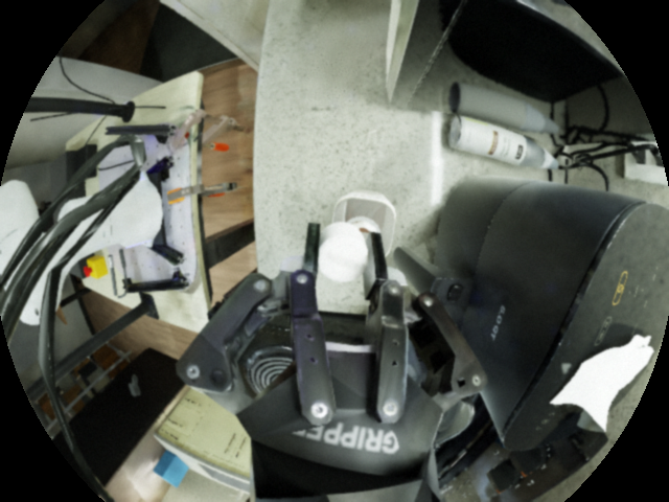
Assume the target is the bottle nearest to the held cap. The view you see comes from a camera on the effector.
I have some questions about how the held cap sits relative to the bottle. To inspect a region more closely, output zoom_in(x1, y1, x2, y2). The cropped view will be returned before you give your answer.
zoom_in(260, 170, 380, 290)
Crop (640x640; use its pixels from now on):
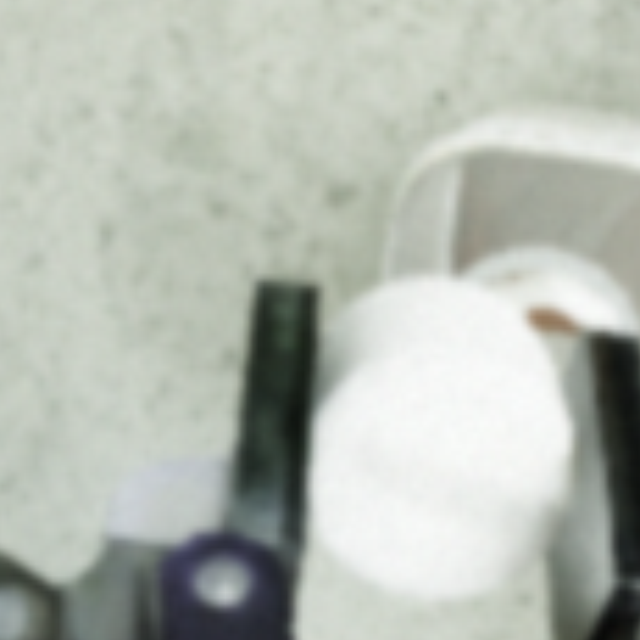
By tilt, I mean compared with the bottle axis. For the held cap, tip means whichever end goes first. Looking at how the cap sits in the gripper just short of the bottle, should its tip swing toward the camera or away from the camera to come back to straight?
Its tip should swing 6° away from the camera.
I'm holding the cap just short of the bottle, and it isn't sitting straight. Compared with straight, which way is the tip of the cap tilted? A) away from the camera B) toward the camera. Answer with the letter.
B
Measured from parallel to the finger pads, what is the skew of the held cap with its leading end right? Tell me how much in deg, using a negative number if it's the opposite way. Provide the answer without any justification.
2
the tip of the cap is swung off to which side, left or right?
left
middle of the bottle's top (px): [537, 393]
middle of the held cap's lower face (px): [430, 397]
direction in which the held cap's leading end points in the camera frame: [-0.03, -0.42, 0.91]
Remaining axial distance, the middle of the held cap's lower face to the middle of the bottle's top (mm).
Unclear at this size: about 0 to 13 mm. A closer look would help.
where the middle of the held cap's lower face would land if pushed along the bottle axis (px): [439, 375]
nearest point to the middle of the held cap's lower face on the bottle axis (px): [534, 417]
